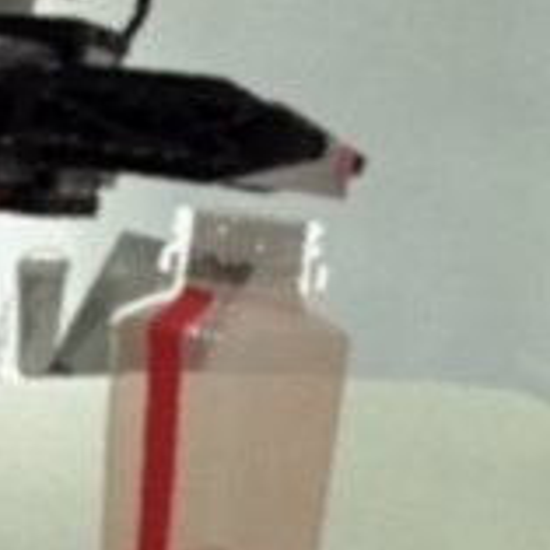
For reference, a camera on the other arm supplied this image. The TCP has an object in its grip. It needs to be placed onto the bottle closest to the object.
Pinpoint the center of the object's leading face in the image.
[270, 188]

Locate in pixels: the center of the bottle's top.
[251, 215]

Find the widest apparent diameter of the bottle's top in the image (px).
140

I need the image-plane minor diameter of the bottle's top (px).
7

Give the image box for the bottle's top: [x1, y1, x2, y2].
[181, 207, 320, 225]

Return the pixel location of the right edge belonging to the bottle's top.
[321, 225]

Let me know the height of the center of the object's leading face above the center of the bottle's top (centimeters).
0.77

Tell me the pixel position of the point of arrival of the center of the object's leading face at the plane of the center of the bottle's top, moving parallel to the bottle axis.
[266, 215]

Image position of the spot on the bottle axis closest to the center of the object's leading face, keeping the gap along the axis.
[255, 187]
